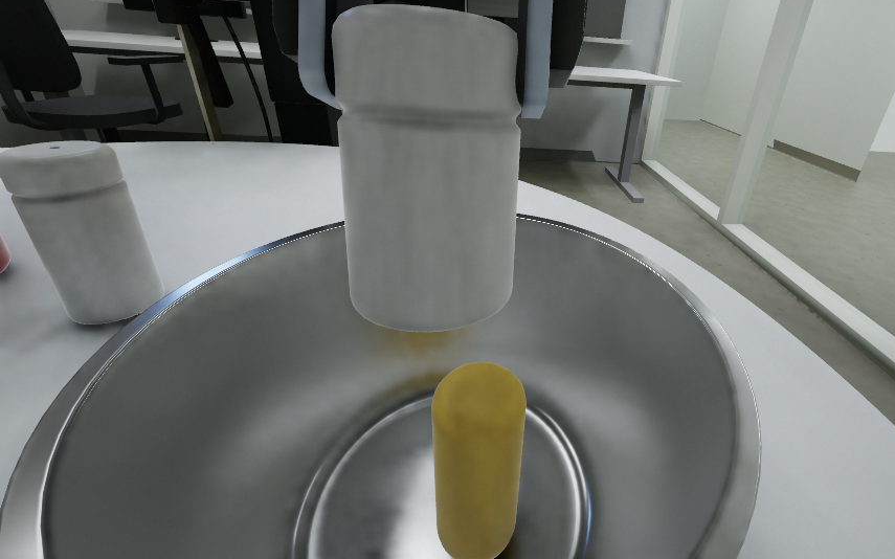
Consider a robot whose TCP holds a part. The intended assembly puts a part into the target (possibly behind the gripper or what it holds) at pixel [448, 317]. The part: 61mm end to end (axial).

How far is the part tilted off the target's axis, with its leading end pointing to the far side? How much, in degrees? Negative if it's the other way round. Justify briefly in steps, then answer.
If it were straight, the part would be seen about 56° from end-on
It's seen about 63° from end-on
Its rear end leans 63 - 56 = 7° to the far side, so its leading end points to the near side
=> -7
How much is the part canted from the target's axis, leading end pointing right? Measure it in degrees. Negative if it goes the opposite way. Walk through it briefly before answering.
Leading end at [435, 295]
50 mm back along its center line: [433, 75]
If it were straight, that would be at [427, 75]
The difference has a component of 5.1 px right
At about 5.23 px/mm, that's 5.1 / 5.23 = 1.0 mm
Its rear end leans asin(1.0 / 50) = 1° that way, so its leading end points left
=> -1
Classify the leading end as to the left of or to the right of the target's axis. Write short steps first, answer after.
Leading end at [435, 295], target at [448, 317]
Gap along the axis ≈ 11.6 mm
Pushed straight in, it lands at [436, 333]
Its miss has a component of 12.2 px left
Scale that way ≈ 3.95 px/mm
Offset = 12.2 / 3.95 = 3.1 mm
=> left
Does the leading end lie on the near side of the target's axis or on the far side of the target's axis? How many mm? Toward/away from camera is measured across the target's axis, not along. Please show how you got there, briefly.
Leading end at [435, 295], target at [448, 317]
Gap along the axis ≈ 11.6 mm
Pushed straight in, it lands at [436, 333]
Its miss has a component of 15.7 px to the near side
Scale that way ≈ 2.45 px/mm
Offset = 15.7 / 2.45 = 6.4 mm
=> near side, 6.4 mm
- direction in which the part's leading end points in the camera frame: [-0.06, 0.96, 0.28]
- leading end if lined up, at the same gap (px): [447, 280]
